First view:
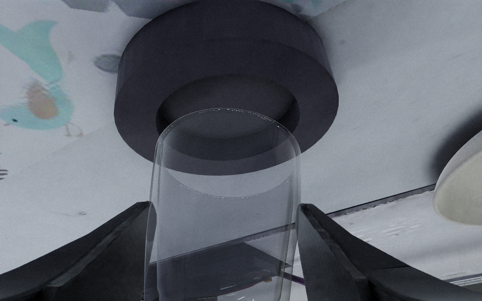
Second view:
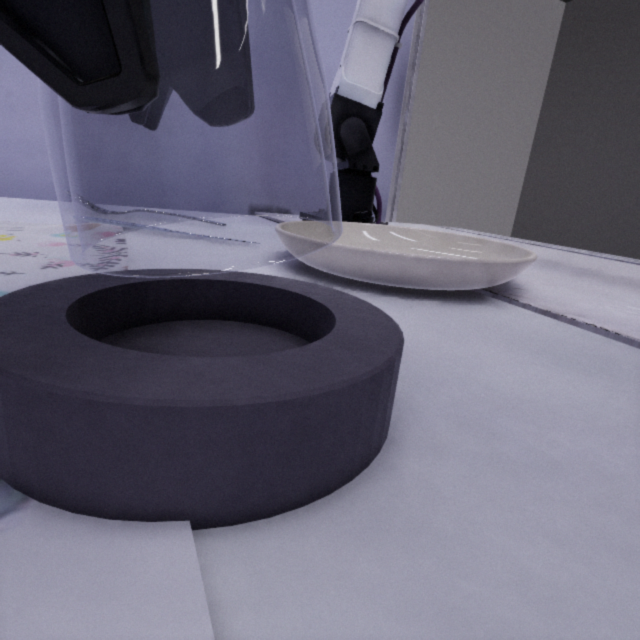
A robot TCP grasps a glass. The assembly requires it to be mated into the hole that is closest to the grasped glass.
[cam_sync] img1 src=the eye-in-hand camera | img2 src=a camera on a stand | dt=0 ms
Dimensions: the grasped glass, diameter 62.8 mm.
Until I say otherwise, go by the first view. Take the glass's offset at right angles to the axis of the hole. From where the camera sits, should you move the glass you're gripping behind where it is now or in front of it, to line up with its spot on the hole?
In front
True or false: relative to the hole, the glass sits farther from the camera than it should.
True
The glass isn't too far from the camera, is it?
Yes, it is.
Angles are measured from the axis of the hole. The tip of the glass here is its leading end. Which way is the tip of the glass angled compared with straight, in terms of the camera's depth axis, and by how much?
Away from the camera, 8°
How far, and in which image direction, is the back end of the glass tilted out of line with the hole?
7° to the left
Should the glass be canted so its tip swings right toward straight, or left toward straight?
Left
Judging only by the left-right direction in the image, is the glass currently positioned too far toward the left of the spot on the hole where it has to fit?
Yes
